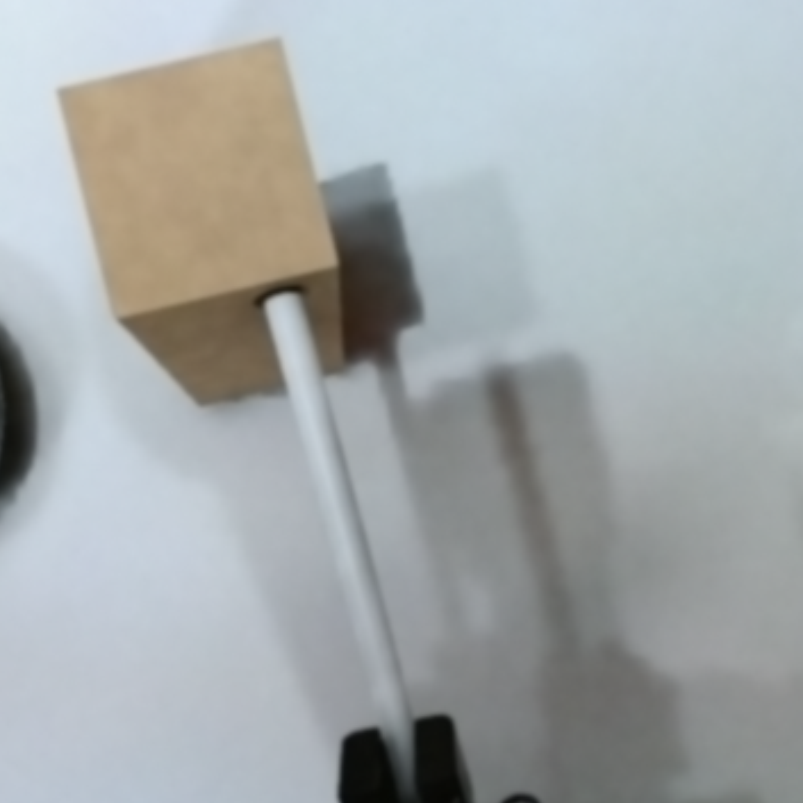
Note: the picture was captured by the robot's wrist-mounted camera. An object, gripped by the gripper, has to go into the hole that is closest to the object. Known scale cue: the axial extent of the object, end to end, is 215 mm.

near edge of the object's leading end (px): (281, 294)
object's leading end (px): (282, 300)
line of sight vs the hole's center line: 71°
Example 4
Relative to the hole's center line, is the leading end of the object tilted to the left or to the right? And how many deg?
1° left
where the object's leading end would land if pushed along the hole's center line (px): (280, 292)
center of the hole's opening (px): (281, 297)
